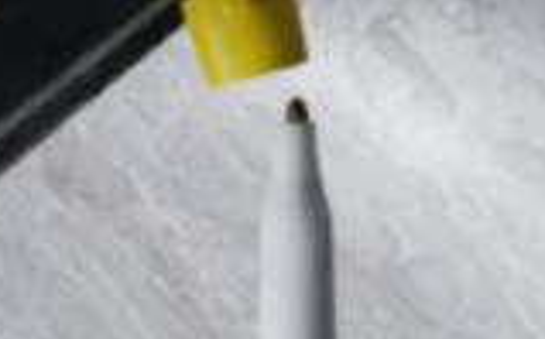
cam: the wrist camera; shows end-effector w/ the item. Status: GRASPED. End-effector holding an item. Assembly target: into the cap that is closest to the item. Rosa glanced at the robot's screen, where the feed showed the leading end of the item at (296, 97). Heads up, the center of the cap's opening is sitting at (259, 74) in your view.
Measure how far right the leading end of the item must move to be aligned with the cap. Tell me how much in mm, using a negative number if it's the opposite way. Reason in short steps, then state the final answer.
Leading end at (296, 97), cap at (259, 74)
Gap along the axis ≈ 3.7 mm
Pushed straight in, it lands at (288, 65)
Its miss has a component of 30.3 px right
Scale that way ≈ 9.31 px/mm
Offset = 30.3 / 9.31 = 3.3 mm
=> -3.3

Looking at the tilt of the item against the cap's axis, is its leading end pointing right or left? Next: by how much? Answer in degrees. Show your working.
Leading end at (296, 97)
20 mm back along its center line: (297, 277)
If it were straight, that would be at (342, 268)
The difference has a component of 46.1 px left
At about 8.98 px/mm, that's 46.1 / 8.98 = 5.1 mm
Its rear end leans asin(5.1 / 20) = 15° that way, so its leading end points right
=> right, 15°

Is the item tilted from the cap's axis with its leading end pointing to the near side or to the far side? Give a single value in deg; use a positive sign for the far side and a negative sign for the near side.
4
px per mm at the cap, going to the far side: 0.4
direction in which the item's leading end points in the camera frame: [0.00, -1.00, 0.03]
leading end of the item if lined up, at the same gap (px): (268, 108)
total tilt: 15°
